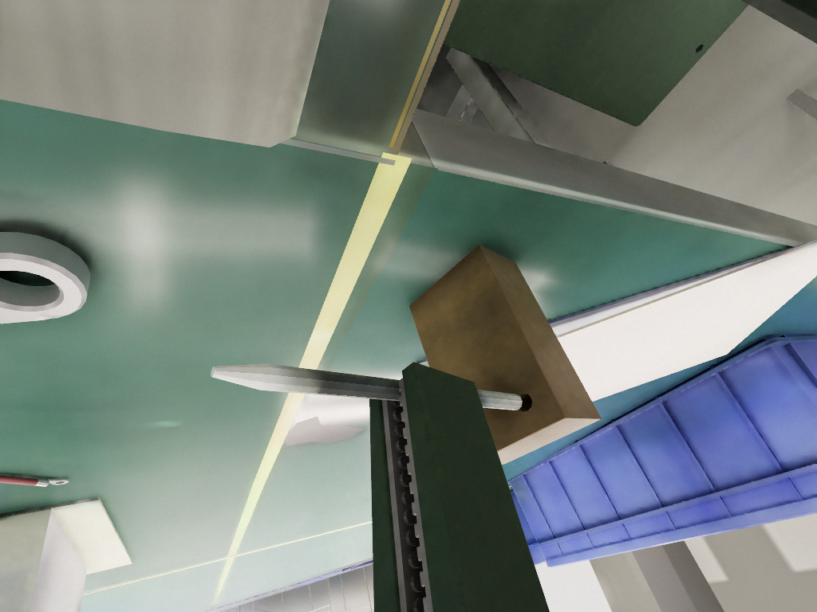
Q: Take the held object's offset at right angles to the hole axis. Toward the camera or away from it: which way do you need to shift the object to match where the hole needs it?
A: Toward
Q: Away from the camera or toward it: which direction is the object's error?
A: Away from the camera.
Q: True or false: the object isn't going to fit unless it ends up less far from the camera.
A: True
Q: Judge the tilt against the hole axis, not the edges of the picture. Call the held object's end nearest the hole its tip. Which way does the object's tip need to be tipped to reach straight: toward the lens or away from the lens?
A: Away from the lens, by 2°.
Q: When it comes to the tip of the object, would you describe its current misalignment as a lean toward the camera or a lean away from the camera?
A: Toward
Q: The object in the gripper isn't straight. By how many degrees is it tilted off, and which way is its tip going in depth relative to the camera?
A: 2°, tip toward the camera
